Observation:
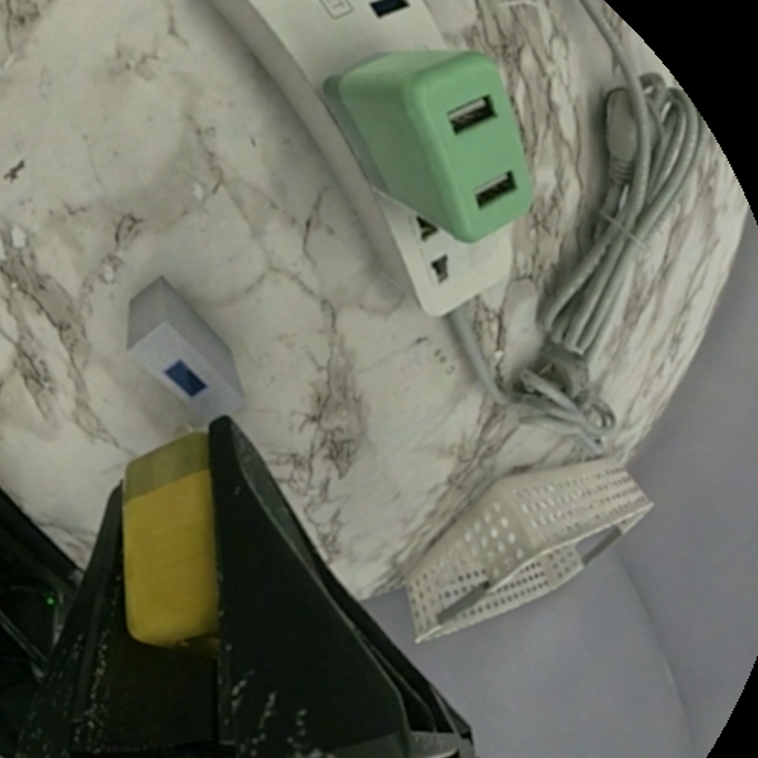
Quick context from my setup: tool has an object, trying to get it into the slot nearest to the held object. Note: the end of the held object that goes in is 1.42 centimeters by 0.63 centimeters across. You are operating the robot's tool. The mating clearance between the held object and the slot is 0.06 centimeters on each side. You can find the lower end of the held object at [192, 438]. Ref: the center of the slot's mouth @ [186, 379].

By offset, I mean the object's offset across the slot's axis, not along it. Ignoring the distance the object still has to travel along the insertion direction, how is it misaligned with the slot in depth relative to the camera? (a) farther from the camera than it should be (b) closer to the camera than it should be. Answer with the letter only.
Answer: a
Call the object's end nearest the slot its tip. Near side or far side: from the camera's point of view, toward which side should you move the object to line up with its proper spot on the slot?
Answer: Near side
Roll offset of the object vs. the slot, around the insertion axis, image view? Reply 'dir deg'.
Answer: cw 8
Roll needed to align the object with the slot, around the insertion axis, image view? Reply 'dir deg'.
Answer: ccw 8
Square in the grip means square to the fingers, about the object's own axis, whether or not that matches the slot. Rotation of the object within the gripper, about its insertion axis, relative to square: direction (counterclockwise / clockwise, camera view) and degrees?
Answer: clockwise, 9°
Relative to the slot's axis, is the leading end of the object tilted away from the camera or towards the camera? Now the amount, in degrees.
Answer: Towards, 1°
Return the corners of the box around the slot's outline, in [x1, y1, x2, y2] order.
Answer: [163, 360, 207, 397]
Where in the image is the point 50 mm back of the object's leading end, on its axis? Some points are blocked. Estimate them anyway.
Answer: [216, 595]
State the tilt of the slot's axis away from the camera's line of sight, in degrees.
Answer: 38°
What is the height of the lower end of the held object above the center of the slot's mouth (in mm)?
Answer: 27 mm
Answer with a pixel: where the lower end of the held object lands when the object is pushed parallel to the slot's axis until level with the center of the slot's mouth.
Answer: [184, 383]
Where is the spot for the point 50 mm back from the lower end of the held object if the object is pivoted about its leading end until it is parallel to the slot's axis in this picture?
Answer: [215, 593]
